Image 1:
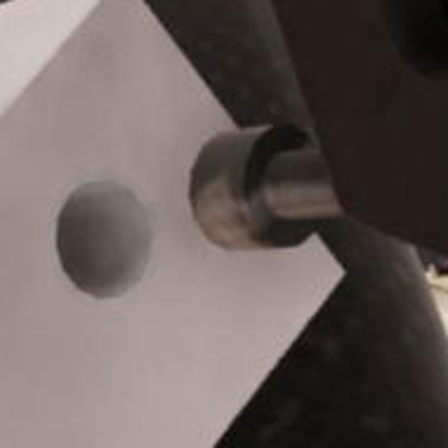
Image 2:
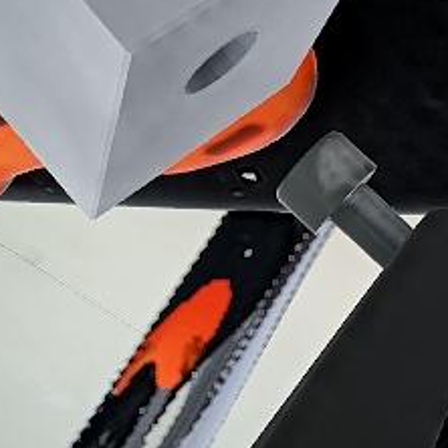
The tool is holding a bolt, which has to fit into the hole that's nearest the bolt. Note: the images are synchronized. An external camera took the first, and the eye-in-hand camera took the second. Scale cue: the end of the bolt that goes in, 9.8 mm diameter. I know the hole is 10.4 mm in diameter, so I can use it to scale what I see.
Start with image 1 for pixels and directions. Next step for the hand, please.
Tilt the bolt's back end 3 deg toward the top of the picture and 7 deg toward the viewer, pivoting on its leading end. Move the bolt 2.5 mm toward the bottom of the picture and 1.2 mm toward the viewer. Then slide it straight in.
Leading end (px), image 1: (226, 191)
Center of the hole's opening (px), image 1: (104, 239)
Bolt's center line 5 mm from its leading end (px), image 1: (275, 187)
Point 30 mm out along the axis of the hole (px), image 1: (361, 205)
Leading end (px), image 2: (304, 162)
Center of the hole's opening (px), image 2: (221, 63)
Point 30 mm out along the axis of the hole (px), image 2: (399, 272)
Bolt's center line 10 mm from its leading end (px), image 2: (373, 225)
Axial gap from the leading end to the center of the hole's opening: 14.4 mm
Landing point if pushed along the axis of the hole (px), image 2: (216, 58)
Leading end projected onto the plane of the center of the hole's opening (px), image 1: (112, 208)

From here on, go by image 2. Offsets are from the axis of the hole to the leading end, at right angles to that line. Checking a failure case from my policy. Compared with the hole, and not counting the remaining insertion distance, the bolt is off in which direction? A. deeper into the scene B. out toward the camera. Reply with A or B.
B

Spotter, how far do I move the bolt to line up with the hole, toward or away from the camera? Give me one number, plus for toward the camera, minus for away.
-2.8 mm

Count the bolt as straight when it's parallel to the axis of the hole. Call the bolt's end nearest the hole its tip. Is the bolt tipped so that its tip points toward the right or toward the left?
Its tip points toward the left.
